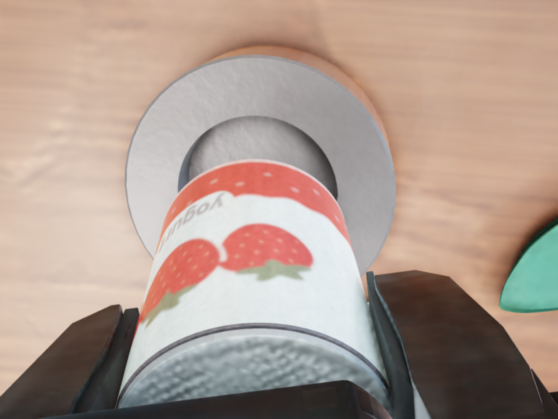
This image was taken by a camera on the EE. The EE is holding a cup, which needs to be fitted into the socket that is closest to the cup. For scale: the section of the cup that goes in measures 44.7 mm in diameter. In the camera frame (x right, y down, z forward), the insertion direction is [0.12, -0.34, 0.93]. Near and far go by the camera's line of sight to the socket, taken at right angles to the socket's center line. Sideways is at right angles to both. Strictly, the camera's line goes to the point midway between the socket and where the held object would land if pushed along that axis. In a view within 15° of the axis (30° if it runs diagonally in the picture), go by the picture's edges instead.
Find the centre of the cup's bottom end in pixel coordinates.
(254, 241)

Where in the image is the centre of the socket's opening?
(256, 195)

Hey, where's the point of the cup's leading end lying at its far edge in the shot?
(222, 309)

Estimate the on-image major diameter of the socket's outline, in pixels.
162 px

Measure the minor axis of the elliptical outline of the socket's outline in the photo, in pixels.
151 px

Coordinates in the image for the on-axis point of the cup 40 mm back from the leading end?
(255, 354)

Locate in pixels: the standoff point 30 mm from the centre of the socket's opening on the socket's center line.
(238, 234)

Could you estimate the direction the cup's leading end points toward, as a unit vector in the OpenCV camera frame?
[-0.04, -0.48, 0.88]

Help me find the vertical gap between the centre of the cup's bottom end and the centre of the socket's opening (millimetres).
32.8 mm

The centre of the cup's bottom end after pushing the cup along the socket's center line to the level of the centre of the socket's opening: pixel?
(272, 197)

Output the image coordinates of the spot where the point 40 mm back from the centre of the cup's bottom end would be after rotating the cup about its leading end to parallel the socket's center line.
(220, 325)

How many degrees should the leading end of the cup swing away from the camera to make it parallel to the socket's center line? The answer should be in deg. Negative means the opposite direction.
5

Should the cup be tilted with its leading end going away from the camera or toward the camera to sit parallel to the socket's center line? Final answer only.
away

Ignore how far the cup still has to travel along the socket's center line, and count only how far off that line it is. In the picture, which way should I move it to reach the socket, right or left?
left

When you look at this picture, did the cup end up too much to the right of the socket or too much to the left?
right

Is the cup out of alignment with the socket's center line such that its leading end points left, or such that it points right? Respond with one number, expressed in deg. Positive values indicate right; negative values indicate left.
-12

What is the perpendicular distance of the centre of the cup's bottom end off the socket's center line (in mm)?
4.7 mm
